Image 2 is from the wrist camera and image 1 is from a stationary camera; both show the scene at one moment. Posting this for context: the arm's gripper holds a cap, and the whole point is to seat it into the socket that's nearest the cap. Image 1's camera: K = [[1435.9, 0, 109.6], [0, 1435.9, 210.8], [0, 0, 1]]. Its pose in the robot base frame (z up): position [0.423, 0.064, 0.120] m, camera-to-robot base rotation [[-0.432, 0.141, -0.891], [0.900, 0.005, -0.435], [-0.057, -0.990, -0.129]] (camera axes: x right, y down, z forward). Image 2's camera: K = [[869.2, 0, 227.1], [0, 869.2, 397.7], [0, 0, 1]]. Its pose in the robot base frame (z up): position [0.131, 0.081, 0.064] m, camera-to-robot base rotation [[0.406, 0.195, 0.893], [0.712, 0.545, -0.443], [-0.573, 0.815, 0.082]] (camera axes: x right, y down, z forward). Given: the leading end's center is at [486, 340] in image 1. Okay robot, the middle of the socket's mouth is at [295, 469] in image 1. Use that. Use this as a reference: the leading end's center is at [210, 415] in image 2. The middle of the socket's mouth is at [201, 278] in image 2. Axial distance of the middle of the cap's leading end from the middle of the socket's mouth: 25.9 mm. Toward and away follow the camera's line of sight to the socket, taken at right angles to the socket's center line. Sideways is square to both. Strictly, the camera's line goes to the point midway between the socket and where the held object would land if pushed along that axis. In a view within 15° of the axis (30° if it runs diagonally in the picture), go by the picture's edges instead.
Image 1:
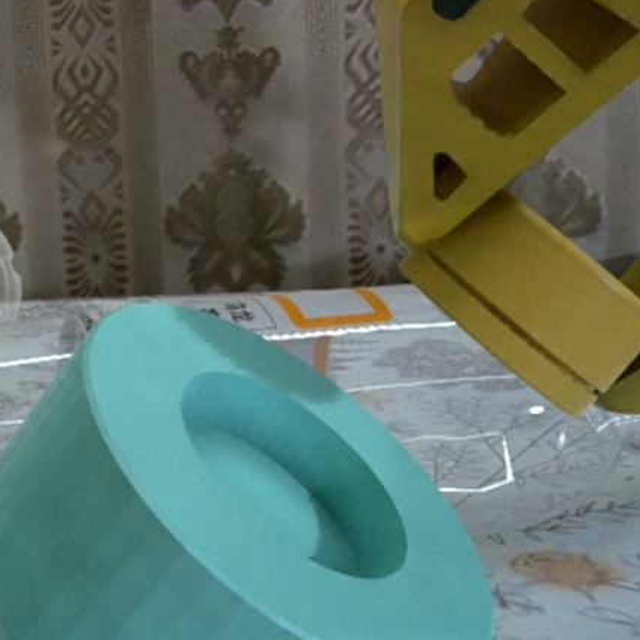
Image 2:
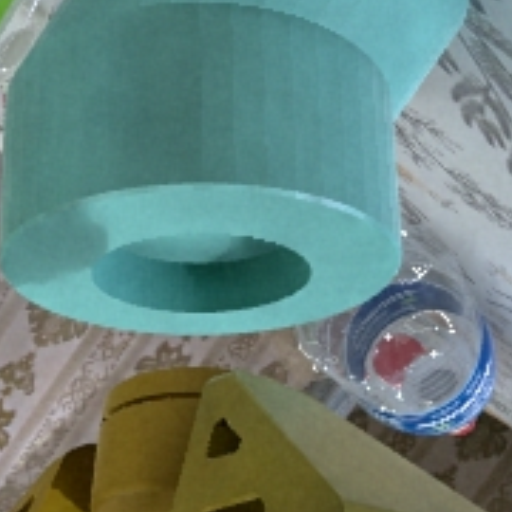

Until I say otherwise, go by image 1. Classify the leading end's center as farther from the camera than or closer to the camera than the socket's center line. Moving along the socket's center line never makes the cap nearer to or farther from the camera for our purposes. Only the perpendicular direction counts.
farther

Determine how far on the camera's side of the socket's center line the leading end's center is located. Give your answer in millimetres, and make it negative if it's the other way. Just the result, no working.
-13

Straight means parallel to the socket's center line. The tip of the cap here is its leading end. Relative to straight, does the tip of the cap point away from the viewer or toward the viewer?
toward
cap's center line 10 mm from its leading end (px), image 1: [538, 282]
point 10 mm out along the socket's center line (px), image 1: [341, 415]
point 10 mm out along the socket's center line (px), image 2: [202, 336]
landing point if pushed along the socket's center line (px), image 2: [207, 241]
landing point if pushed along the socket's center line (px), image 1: [365, 477]

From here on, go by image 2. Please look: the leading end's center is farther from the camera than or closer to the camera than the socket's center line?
closer

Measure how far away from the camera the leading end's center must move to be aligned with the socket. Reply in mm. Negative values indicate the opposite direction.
15

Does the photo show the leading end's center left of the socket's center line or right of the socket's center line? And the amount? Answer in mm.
1 mm right
